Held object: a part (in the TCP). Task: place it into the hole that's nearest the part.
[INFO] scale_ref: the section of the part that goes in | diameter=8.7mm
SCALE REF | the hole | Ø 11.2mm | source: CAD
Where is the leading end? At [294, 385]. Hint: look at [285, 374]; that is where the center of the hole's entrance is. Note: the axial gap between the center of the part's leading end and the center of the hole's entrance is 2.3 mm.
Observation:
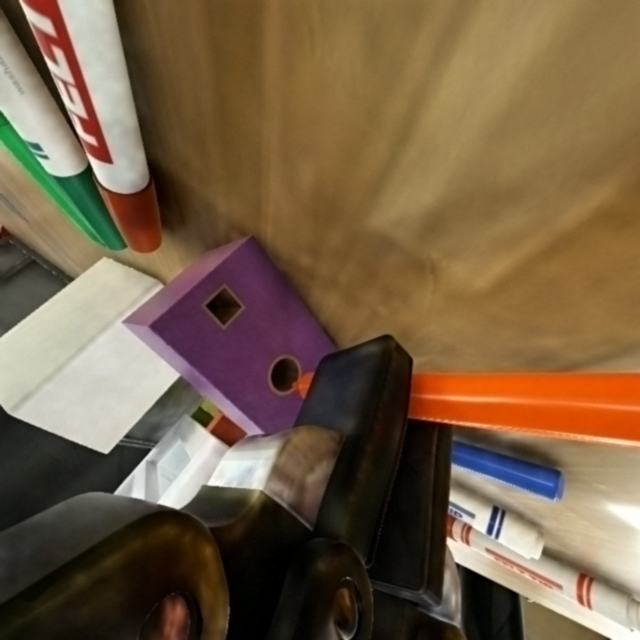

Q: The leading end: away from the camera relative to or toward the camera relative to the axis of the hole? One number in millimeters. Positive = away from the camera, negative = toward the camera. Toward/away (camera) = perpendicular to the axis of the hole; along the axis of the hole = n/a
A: 2.9
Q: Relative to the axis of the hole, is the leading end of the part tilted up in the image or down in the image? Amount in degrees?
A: 7° down
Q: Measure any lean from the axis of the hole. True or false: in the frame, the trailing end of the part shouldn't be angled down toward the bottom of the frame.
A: False
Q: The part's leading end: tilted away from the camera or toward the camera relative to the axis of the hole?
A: away
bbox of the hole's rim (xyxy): [271, 358, 298, 391]
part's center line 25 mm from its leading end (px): [343, 388]
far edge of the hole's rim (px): [298, 378]
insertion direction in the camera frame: [-0.66, -0.02, 0.75]
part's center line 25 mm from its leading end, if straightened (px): [348, 401]
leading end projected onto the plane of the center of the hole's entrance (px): [289, 383]
